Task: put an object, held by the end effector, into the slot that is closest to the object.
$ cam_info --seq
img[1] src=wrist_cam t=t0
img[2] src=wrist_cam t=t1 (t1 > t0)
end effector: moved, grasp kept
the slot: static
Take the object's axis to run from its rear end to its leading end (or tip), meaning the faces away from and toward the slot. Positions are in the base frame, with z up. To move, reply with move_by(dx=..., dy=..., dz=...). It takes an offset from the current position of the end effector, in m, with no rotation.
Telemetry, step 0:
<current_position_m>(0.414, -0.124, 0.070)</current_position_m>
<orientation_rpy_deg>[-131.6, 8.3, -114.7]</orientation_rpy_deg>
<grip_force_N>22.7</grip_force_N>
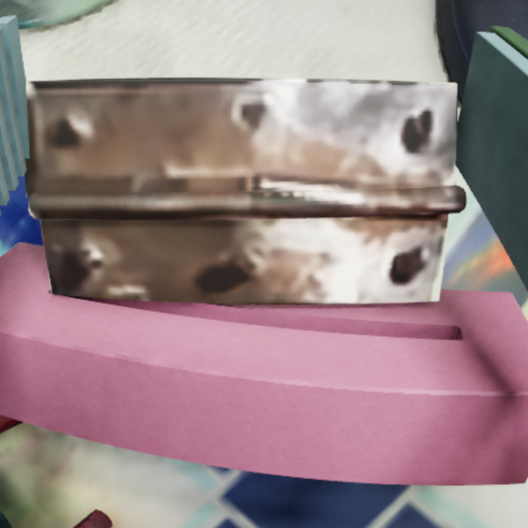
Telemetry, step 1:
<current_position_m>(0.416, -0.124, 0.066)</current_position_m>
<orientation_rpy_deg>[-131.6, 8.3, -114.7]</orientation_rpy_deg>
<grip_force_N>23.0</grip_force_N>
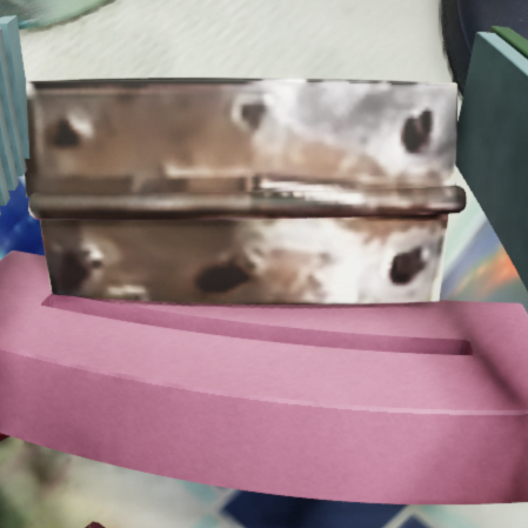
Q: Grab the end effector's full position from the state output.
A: (0.416, -0.124, 0.066)
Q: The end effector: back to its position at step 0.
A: move_by(dx=-0.002, dy=0.000, dz=0.004)
